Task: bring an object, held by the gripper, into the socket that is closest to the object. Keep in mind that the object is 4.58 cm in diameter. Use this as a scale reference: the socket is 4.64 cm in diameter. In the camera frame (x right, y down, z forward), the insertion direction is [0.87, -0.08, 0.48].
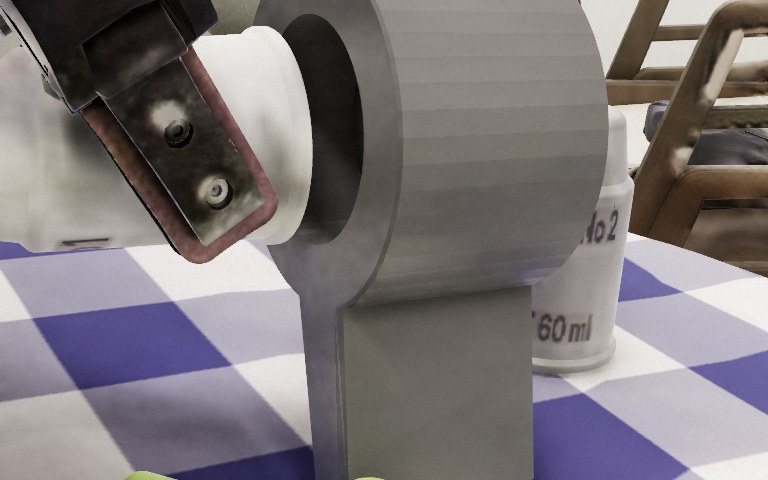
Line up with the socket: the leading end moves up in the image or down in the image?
up
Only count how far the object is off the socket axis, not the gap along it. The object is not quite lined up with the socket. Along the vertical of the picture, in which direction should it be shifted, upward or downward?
Upward
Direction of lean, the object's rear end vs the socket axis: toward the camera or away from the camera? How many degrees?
away, 1 deg
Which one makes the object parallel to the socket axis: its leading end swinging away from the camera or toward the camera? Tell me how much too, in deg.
away, 1 deg
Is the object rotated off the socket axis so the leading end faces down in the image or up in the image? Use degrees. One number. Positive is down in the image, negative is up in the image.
-1
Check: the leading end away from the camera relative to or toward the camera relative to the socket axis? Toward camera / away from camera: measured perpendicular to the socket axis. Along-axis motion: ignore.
away
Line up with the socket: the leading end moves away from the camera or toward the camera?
toward
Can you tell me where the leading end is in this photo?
[268, 136]
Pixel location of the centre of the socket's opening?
[309, 130]
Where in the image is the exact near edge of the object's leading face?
[312, 134]
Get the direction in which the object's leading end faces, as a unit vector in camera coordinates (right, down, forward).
[0.88, -0.10, 0.46]
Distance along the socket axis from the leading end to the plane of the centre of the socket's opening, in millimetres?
3.2 mm
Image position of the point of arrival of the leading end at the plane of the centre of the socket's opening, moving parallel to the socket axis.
[282, 135]
